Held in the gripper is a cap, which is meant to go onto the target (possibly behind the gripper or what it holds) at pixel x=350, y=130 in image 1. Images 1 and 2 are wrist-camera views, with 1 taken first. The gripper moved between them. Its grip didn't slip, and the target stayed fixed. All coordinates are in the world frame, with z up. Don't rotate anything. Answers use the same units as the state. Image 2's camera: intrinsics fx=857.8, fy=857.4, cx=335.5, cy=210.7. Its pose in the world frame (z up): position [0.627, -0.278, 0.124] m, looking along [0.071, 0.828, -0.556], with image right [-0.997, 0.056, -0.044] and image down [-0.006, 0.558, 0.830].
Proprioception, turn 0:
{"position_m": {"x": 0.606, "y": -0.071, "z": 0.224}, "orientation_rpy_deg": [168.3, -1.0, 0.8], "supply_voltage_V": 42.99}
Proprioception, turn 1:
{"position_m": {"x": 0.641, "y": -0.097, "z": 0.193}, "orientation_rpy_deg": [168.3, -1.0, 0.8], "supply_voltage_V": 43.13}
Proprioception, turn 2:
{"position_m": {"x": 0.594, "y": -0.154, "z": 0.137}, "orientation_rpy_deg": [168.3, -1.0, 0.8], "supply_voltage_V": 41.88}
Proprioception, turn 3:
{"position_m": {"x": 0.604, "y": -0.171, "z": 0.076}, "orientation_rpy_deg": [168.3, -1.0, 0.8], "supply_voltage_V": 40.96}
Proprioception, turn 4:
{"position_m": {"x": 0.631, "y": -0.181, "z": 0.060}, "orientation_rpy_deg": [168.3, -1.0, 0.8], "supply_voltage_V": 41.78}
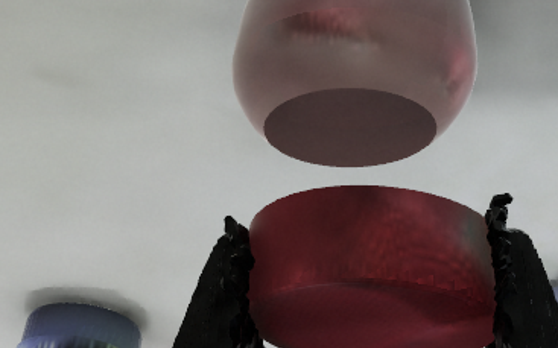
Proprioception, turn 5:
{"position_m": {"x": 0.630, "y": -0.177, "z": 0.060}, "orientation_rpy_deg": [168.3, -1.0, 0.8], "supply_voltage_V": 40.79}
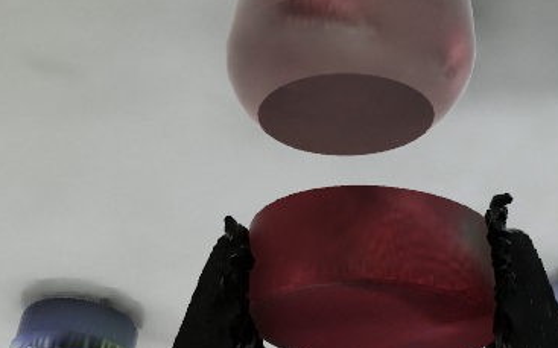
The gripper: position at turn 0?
{"x": 0.606, "y": -0.071, "z": 0.224}

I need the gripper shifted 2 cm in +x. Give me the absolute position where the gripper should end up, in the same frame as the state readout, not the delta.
{"x": 0.650, "y": -0.177, "z": 0.060}
